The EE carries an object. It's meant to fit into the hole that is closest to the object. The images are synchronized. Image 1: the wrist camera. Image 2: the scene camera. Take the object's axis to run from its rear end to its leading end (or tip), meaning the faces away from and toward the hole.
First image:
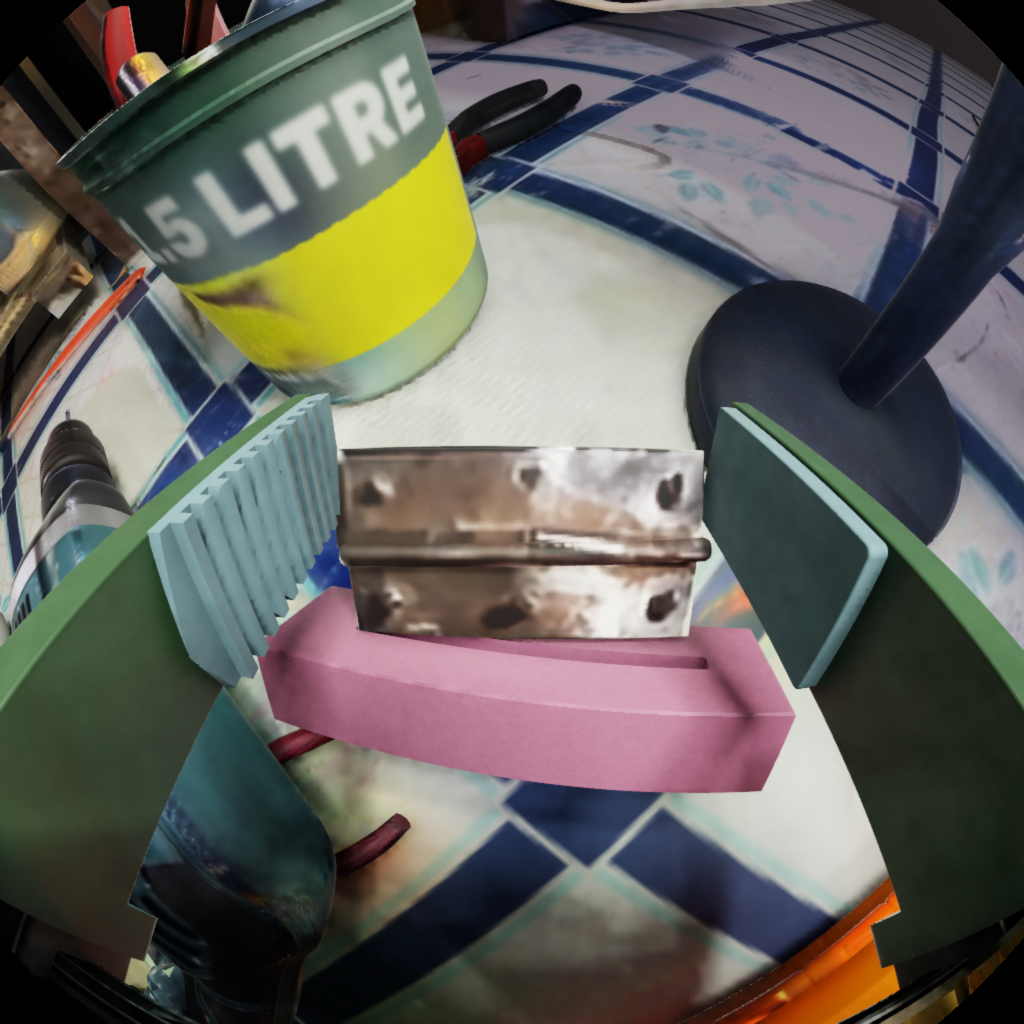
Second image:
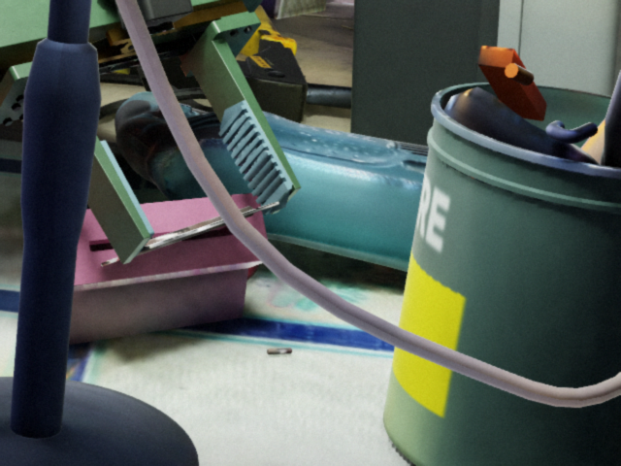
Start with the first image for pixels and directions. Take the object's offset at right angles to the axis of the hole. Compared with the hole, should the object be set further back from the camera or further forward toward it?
Further forward

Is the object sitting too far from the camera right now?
Yes

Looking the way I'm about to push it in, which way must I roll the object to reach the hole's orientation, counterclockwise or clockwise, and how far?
Clockwise, 10°.

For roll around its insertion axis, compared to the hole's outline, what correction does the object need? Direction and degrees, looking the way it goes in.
Clockwise 10°
